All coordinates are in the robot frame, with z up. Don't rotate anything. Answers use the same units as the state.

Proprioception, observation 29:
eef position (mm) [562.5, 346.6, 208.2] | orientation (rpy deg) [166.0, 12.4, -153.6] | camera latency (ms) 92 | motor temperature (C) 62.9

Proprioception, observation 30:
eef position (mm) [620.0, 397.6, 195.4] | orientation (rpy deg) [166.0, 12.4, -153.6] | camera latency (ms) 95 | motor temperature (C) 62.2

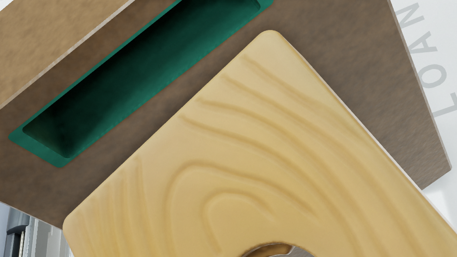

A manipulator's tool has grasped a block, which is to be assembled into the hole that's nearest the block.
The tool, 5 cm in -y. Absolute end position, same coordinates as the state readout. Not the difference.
[620.0, 347.6, 195.4]
